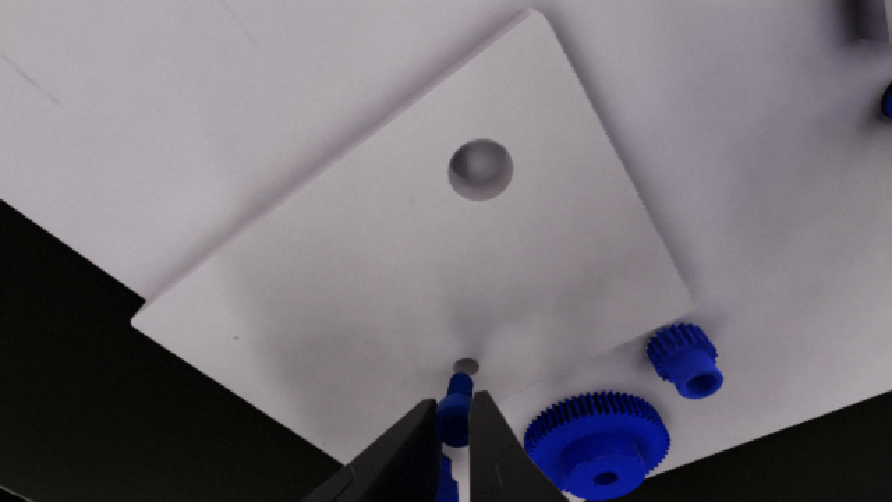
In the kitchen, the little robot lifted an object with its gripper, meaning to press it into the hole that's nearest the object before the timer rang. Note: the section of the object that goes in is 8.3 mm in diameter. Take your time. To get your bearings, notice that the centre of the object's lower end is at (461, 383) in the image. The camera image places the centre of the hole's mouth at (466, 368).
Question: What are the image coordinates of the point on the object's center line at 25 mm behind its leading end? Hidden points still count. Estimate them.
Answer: (456, 421)
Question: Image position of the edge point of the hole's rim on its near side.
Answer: (465, 358)
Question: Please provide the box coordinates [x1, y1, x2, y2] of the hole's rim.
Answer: [453, 358, 479, 376]
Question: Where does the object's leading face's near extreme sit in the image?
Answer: (461, 371)
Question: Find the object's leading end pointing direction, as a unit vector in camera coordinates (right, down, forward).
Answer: [0.09, -0.13, 0.99]
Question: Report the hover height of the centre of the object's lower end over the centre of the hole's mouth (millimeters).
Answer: 6.6 mm
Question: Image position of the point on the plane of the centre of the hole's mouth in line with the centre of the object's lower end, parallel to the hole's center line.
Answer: (460, 368)
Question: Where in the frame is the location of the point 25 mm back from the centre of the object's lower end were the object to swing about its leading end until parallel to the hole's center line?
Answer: (465, 451)
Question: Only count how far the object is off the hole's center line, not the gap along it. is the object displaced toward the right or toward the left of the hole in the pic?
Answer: toward the left
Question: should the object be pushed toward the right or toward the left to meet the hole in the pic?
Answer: toward the right
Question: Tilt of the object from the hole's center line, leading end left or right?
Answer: Right
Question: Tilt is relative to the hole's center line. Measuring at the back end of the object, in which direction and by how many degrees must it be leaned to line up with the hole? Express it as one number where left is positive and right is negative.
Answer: -5°
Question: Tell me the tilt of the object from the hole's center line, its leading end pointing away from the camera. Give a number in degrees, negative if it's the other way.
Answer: 26
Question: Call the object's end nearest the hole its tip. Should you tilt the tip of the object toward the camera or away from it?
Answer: toward
